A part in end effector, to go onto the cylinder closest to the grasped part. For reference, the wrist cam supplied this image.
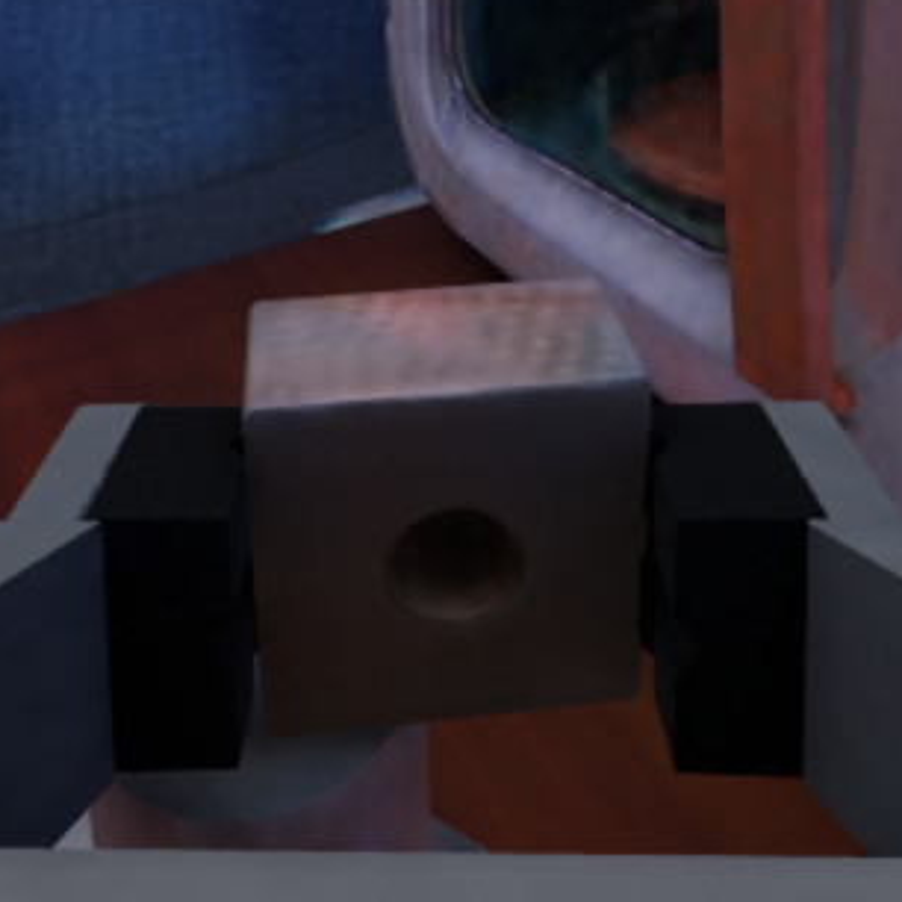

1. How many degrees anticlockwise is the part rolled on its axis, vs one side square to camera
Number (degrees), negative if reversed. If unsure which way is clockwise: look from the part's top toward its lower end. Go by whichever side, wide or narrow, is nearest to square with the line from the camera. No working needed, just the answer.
7
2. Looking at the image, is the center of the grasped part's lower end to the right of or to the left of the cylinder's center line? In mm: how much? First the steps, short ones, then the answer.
Lower end at [443, 643], cylinder at [252, 646]
Gap along the axis ≈ 0.7 mm
Pushed straight on, it lands at [443, 650]
Its miss has a component of 191.0 px to the right
Scale that way ≈ 11.97 px/mm
Offset = 191.0 / 11.97 = 16.0 mm
Final answer: 16.0 mm right
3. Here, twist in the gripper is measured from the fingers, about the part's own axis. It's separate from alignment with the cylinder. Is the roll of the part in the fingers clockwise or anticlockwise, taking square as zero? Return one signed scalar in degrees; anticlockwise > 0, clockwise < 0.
7
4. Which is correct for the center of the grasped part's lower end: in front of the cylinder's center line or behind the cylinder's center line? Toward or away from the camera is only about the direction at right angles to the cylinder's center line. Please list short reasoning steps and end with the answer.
Lower end at [443, 643], cylinder at [252, 646]
Gap along the axis ≈ 0.7 mm
Pushed straight on, it lands at [443, 650]
Its miss has a component of 23.1 px toward the viewer
Scale that way ≈ 10.3 px/mm
Offset = 23.1 / 10.3 = 2.2 mm
Final answer: in front
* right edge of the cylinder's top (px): [425, 629]
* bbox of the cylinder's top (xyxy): [74, 517, 424, 823]
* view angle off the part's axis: 44°
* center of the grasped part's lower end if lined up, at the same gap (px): [252, 639]
